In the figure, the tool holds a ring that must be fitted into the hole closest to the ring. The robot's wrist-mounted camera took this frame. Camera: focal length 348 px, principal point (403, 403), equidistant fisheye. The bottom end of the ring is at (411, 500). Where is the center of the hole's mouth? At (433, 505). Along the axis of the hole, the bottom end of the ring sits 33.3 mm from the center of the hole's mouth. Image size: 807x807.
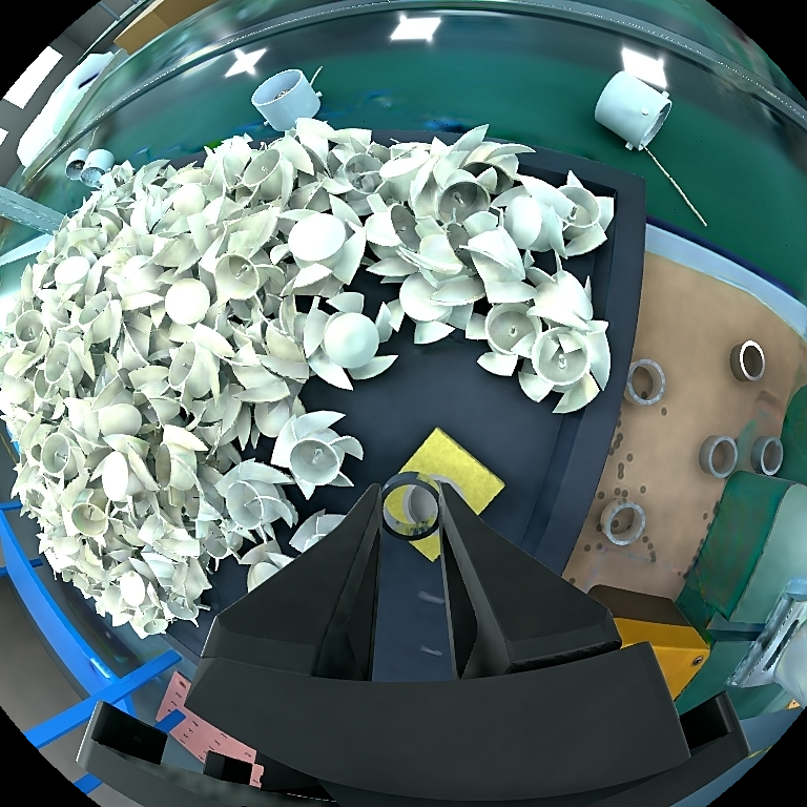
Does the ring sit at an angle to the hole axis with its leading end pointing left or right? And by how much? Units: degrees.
10 degrees left
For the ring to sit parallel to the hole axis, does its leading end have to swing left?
No
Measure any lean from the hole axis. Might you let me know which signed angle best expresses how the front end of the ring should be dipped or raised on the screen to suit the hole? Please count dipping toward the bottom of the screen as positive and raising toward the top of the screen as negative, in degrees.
+4°
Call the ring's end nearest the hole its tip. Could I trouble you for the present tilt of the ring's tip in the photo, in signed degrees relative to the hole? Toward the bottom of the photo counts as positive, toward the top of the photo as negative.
-4°
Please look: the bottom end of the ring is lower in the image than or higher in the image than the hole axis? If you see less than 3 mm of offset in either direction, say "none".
Higher
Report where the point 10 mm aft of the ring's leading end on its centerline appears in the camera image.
(410, 509)
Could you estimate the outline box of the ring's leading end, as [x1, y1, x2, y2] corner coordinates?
[380, 471, 442, 529]
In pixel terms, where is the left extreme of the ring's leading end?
(380, 500)
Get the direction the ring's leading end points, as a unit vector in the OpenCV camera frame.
[0.04, -0.04, 1.00]
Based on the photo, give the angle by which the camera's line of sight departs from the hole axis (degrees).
17
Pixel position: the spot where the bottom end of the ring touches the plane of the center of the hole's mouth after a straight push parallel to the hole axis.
(425, 484)
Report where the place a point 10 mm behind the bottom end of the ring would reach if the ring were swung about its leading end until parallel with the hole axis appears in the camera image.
(405, 507)
